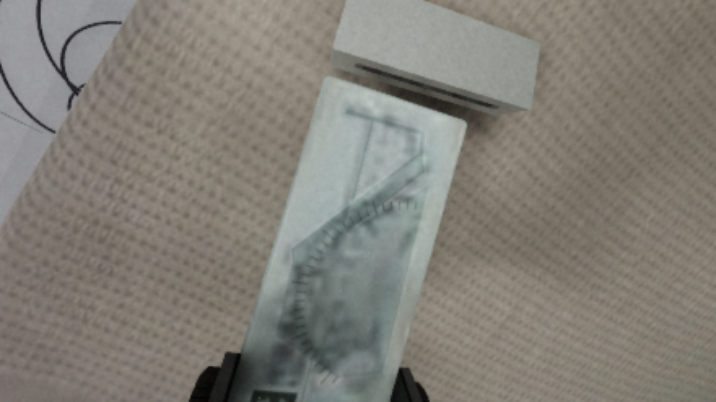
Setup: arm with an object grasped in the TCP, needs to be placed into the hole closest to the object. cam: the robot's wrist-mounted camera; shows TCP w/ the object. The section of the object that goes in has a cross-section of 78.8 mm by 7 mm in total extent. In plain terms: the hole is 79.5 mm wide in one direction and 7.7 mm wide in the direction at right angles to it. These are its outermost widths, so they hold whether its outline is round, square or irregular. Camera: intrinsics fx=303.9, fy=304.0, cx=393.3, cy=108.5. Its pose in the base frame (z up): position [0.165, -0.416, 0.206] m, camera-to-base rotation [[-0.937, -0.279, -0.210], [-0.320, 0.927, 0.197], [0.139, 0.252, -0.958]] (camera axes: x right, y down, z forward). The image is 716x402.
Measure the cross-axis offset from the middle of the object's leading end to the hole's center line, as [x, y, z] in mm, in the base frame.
[-18.4, 4.7, -11.7]

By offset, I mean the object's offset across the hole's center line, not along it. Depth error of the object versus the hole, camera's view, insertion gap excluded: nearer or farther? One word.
nearer

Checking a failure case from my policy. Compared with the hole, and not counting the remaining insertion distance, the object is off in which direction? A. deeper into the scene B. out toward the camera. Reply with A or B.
B

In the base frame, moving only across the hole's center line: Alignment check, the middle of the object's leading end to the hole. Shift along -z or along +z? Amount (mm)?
Can't tell exactly from this view: probably between 15.0 mm -z and 4.0 mm -z. I'd look again from closer, or from another side.

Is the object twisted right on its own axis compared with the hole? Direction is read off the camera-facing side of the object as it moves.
yes

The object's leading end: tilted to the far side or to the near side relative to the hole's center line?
near side

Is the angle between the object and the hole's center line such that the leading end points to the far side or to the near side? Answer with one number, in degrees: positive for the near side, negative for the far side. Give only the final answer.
+7

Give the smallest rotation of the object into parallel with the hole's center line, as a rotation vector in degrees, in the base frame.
[7, -1, 2]

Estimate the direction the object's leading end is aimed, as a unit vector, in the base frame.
[-0.02, -0.96, -0.27]

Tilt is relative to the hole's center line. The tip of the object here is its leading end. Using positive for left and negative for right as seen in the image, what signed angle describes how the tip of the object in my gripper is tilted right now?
-4°

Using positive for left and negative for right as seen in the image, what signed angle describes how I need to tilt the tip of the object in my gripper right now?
4°

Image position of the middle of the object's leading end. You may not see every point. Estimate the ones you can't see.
[400, 98]

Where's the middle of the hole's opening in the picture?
[429, 87]

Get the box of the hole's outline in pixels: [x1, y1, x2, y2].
[362, 65, 494, 107]

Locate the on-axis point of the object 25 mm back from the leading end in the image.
[386, 145]

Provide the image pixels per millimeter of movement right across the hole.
1.7

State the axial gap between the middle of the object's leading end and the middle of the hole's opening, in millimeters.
14.3 mm

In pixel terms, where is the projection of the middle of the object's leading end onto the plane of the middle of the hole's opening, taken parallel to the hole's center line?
[406, 73]

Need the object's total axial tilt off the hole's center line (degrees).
8 deg
